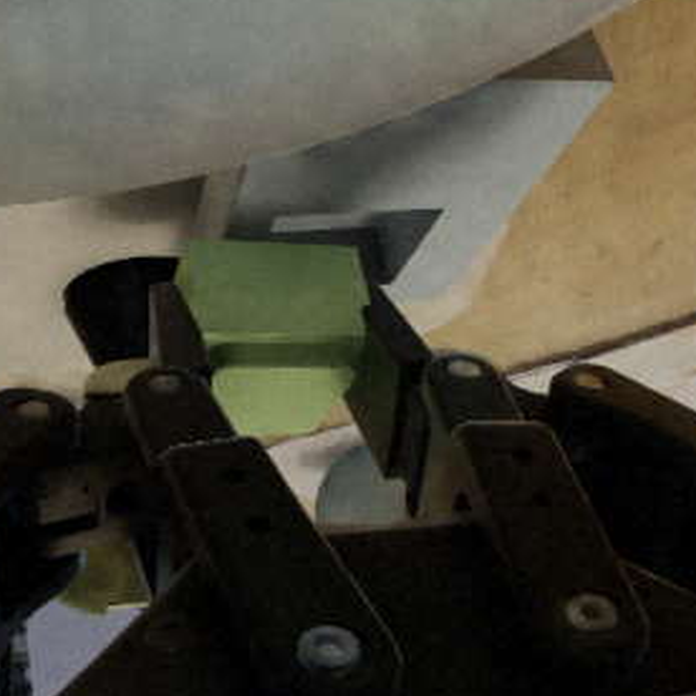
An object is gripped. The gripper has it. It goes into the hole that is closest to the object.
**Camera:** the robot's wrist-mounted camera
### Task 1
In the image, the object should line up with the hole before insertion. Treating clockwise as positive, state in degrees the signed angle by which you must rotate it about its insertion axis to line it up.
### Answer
-6.8°
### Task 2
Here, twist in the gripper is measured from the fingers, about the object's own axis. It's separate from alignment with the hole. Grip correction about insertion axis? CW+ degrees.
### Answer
-8.4°
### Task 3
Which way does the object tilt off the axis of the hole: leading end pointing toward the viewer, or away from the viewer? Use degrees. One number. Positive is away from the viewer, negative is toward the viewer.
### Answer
+9.8
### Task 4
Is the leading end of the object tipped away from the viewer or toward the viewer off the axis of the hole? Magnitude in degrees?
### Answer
9.8 degrees away
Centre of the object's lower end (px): (250, 292)
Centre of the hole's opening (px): (339, 254)
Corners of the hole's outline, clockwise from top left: (275, 217), (445, 207), (391, 284), (243, 295)
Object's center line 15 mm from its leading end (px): (262, 360)
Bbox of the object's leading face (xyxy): [154, 237, 356, 337]
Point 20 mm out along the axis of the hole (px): (360, 348)
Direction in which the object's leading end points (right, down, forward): [-0.07, -0.82, 0.57]
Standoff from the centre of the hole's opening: 0.0061 m
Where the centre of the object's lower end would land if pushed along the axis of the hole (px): (245, 263)
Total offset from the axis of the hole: 0.0189 m
